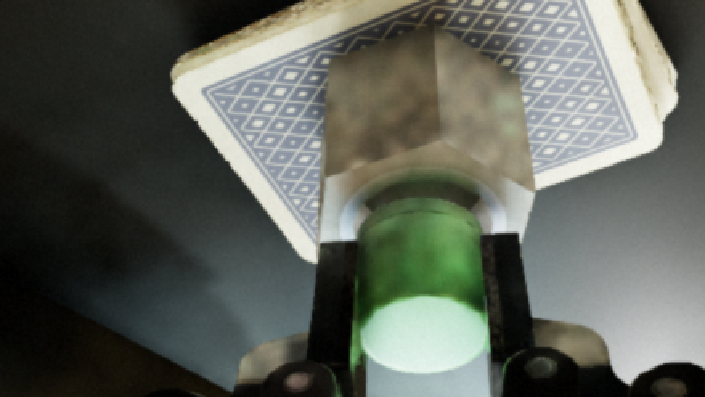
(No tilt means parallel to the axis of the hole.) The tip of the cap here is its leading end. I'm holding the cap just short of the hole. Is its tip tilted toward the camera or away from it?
Toward the camera.

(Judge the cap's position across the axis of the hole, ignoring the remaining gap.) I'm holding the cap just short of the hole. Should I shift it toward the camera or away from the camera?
I should shift it toward the camera.

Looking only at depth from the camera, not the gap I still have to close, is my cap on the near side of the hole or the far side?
It's on the far side.

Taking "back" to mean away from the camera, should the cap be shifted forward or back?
forward

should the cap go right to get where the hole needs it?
yes

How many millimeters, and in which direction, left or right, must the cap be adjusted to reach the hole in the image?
0.7 mm, right
